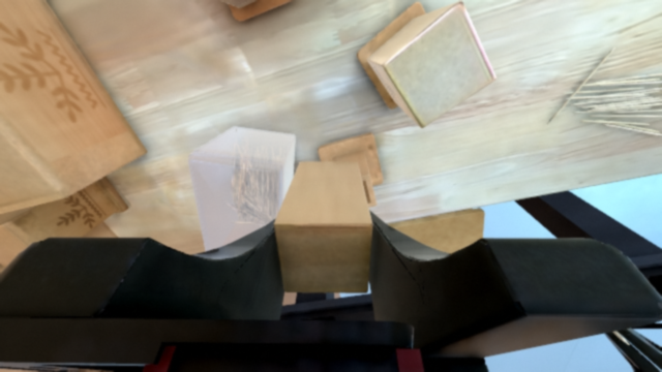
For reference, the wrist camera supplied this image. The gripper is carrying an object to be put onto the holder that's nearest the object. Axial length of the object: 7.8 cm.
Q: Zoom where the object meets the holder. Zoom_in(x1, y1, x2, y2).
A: zoom_in(240, 80, 460, 300)
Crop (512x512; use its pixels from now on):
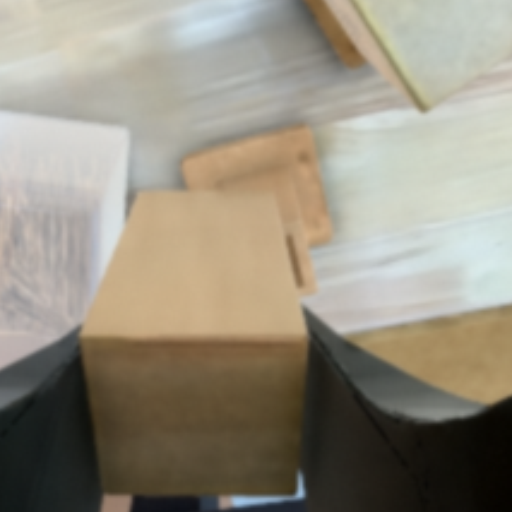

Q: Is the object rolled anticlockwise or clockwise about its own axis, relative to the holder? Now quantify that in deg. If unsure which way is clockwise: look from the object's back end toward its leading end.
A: Clockwise, 15.0°

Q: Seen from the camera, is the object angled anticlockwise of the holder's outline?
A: No

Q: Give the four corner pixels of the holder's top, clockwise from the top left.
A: (210, 241), (302, 219), (319, 294), (233, 312)

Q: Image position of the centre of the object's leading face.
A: (207, 251)

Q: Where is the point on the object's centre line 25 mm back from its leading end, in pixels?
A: (204, 290)

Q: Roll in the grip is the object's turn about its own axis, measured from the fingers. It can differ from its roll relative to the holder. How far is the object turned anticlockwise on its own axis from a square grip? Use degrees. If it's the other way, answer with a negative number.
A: 0.5

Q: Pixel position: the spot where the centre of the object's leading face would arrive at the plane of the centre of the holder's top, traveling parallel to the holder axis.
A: (207, 240)

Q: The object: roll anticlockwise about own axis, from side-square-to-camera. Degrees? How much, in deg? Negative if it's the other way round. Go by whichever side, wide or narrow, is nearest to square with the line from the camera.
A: 4.1

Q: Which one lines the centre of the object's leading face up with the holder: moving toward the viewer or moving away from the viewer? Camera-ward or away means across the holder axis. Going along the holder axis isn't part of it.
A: Away

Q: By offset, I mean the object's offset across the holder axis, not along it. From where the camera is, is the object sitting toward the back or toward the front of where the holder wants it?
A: front

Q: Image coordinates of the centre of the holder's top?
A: (266, 268)

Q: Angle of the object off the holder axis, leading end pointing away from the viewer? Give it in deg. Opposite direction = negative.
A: 5.0

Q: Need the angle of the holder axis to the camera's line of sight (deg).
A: 33.0°

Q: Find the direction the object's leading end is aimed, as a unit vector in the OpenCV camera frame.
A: [0.02, -0.43, 0.90]
